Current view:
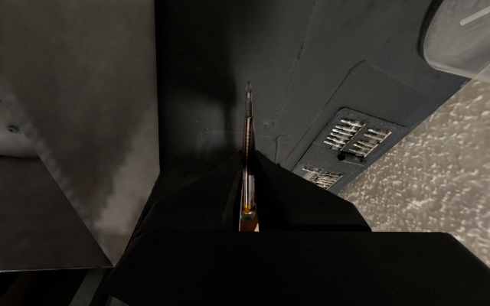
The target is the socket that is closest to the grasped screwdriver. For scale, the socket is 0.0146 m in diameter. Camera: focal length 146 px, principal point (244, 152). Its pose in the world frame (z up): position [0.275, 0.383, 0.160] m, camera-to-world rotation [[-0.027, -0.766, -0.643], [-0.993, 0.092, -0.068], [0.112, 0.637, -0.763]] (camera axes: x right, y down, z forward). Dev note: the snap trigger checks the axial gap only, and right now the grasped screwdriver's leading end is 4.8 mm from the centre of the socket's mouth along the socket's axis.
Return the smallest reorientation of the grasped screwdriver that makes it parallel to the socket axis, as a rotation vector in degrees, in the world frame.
[0, -6, 2]
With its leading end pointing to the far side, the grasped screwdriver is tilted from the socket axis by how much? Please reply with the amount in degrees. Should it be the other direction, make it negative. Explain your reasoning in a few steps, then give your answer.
If it were straight, the grasped screwdriver would be seen about 29° from end-on
It's seen about 36° from end-on
Its rear end leans 36 - 29 = 7° to the far side, so its leading end points to the near side
Answer: -7
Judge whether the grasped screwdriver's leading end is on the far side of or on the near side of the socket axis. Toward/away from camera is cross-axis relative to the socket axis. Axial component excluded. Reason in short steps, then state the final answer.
Leading end at (248, 208), socket at (247, 212)
Gap along the axis ≈ 4.8 mm
Pushed straight in, it lands at (248, 211)
Its miss has a component of 1.6 px to the far side
Scale that way ≈ 1.0 px/mm
Offset = 1.6 / 1.0 = 1.6 mm
Answer: Far side
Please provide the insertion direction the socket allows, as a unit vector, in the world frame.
[-1.00, 0.00, 0.00]
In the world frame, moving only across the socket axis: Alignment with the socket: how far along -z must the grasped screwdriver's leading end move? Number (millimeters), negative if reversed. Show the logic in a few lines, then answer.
Move right ≈ -1.6 mm, along [0.00, -0.99, 0.10]
Move to the far side ≈ -1.6 mm, along [0.00, -0.10, -0.99]
z: -1.6 × 0.1 + -1.6 × -0.99 = 1.4 mm
Answer: -1.4
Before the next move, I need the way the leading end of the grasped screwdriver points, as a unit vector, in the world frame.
[-0.99, 0.03, 0.11]
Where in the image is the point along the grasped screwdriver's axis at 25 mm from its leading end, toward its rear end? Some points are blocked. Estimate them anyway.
(248, 189)
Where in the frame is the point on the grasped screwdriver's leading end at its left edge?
(241, 208)
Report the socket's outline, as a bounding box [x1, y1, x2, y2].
[239, 205, 254, 220]
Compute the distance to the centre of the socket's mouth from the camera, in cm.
14.9 cm
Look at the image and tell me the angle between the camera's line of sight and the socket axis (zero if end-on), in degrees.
28
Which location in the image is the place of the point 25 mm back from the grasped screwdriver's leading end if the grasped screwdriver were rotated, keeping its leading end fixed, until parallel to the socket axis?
(248, 192)
